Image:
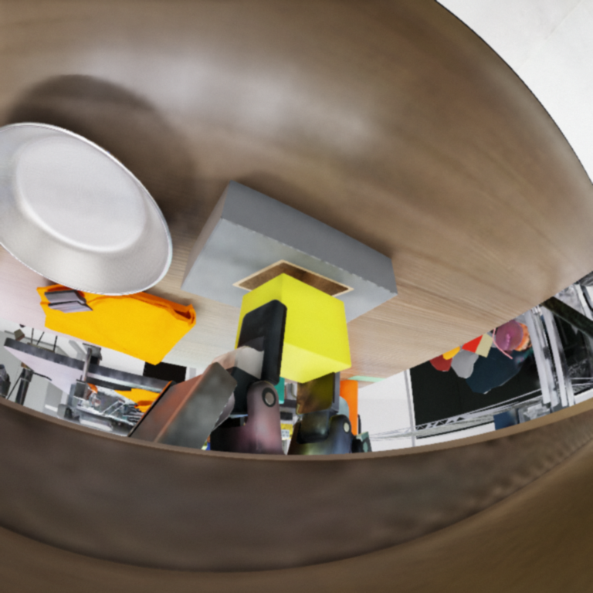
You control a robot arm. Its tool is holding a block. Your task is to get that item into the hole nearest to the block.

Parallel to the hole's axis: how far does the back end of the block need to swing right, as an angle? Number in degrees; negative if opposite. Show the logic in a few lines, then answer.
Leading end at [293, 298]
30 mm back along its center line: [292, 346]
If it were straight, that would be at [292, 352]
The difference has a component of 0.1 px right
At about 2.1 px/mm, that's 0.1 / 2.1 = 0.0 mm
Its back end leans asin(0.0 / 30) = 0° that way
So: 0
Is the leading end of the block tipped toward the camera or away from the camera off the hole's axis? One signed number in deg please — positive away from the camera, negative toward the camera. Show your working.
Leading end at [293, 298]
30 mm back along its center line: [292, 346]
If it were straight, that would be at [292, 352]
The difference has a component of 4.6 px toward the camera
At about 0.73 px/mm, that's 4.6 / 0.73 = 6.3 mm
Its back end leans asin(6.3 / 30) = 12° that way, so its leading end points away from the camera
So: 12
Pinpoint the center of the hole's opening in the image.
[293, 286]
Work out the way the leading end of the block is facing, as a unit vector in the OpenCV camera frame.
[0.01, -0.73, 0.68]
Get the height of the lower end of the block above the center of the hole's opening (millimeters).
9.0 mm
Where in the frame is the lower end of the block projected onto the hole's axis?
[293, 301]
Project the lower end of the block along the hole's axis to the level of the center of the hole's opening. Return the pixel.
[294, 284]
